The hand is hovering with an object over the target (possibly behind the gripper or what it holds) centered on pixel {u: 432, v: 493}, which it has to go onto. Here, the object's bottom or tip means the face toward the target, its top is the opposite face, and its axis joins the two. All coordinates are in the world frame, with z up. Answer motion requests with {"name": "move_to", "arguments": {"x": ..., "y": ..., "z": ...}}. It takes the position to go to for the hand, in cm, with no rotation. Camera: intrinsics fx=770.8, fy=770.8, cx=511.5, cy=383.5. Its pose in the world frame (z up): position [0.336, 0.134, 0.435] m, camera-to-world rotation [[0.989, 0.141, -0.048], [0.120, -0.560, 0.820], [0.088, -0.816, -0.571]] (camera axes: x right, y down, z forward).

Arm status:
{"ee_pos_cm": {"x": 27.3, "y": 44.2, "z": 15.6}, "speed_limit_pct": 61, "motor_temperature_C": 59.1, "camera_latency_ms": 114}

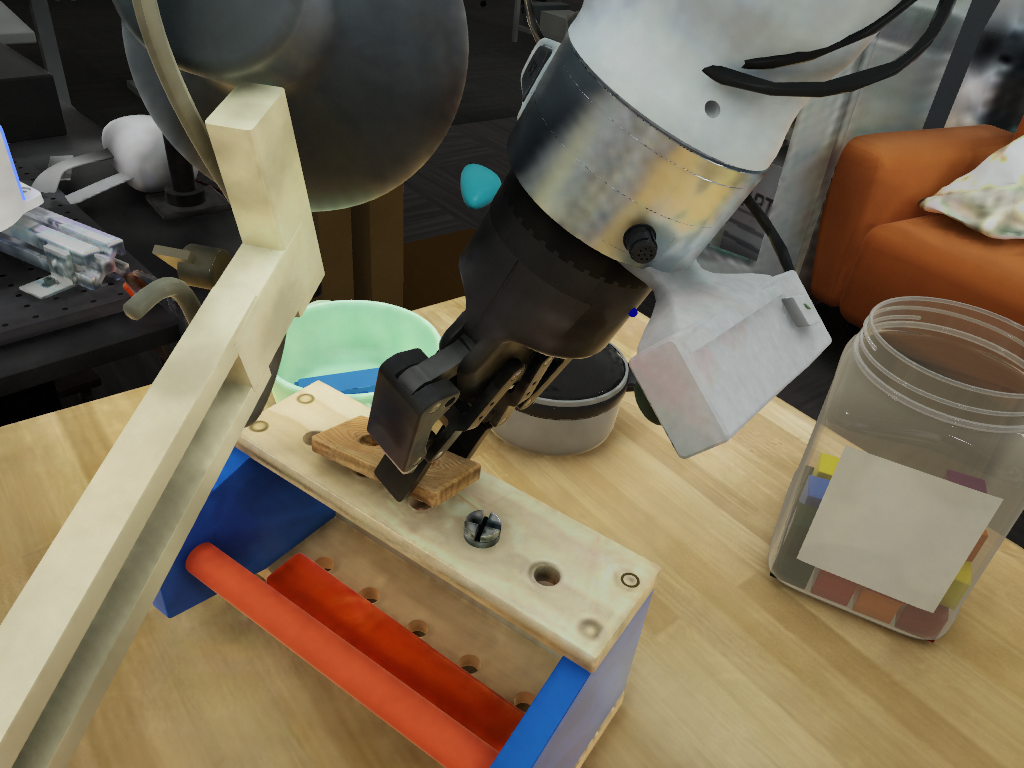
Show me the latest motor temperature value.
59.1 C

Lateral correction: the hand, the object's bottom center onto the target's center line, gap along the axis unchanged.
{"name": "move_to", "arguments": {"x": 29.6, "y": 43.5, "z": 15.6}}
